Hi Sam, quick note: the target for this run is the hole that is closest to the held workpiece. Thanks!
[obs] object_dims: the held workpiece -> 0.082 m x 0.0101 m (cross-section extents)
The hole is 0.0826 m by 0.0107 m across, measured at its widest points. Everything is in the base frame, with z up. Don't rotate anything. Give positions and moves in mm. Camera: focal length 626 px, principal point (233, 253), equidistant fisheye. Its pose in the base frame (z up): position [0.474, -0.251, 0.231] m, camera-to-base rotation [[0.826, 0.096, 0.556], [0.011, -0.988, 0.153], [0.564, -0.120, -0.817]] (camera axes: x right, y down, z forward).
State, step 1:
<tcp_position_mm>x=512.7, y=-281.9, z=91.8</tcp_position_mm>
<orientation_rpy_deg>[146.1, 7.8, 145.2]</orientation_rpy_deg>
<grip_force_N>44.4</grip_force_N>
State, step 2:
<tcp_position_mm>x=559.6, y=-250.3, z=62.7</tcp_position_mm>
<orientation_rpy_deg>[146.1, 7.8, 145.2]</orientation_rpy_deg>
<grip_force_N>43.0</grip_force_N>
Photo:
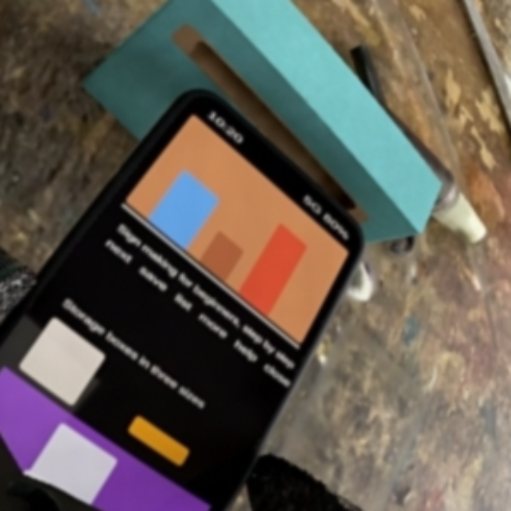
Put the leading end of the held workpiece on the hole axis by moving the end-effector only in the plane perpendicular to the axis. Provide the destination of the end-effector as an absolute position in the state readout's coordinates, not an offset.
x=554.1, y=-246.6, z=57.9
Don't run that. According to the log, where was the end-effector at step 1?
x=512.7, y=-281.9, z=91.8
